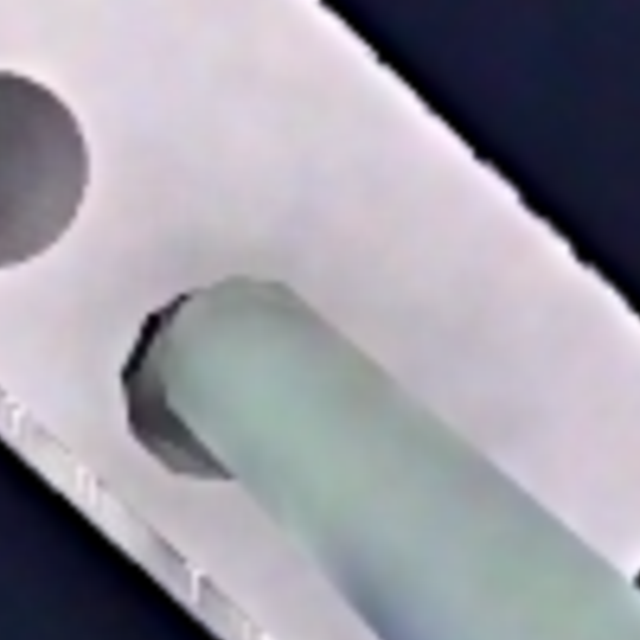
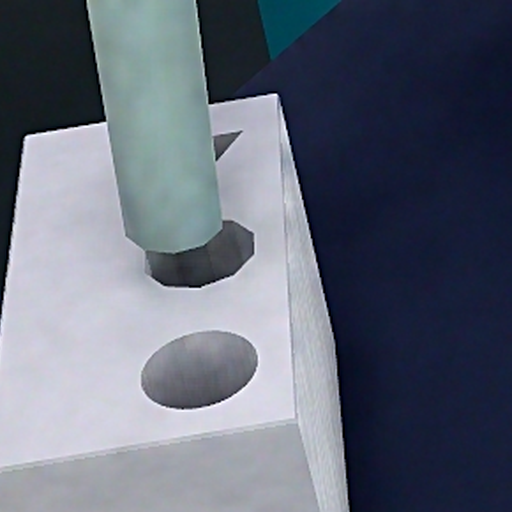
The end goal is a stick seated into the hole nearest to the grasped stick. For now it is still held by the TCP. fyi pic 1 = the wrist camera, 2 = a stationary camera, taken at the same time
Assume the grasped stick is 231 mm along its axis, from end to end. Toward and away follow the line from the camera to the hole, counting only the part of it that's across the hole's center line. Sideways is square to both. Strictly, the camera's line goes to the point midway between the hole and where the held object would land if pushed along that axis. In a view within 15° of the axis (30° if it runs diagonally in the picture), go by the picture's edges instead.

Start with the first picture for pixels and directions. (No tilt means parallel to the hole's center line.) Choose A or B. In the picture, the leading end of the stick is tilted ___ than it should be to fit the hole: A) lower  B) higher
B
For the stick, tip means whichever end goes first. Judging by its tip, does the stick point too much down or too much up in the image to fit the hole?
up
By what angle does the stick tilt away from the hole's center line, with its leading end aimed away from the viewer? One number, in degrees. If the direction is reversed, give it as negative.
2
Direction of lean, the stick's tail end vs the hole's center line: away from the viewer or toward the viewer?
toward
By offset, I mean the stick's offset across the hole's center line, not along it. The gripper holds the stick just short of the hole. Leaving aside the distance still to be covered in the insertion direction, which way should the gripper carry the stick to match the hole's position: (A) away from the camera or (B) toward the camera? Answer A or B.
A
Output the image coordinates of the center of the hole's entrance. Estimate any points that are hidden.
[217, 382]
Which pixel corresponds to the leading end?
[242, 360]
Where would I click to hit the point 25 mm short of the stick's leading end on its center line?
[326, 441]
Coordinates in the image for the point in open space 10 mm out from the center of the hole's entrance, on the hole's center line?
[258, 403]
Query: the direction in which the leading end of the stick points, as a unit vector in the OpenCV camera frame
[-0.13, -0.23, 0.96]
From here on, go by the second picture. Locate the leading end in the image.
[174, 223]
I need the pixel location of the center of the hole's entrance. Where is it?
[199, 252]
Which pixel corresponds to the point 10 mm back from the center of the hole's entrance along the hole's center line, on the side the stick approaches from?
[182, 191]
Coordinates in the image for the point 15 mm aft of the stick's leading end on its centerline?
[159, 125]
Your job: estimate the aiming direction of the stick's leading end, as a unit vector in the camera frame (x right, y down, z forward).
[0.02, 0.76, 0.65]
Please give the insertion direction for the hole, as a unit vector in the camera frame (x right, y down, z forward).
[0.13, 0.75, 0.65]
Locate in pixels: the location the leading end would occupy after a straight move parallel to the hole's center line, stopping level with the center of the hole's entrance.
[185, 264]
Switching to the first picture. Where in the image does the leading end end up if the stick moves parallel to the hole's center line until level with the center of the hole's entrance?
[215, 347]
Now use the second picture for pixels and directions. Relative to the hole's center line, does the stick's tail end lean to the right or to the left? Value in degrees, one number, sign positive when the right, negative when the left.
6
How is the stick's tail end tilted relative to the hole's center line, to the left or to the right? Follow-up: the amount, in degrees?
right, 6 deg
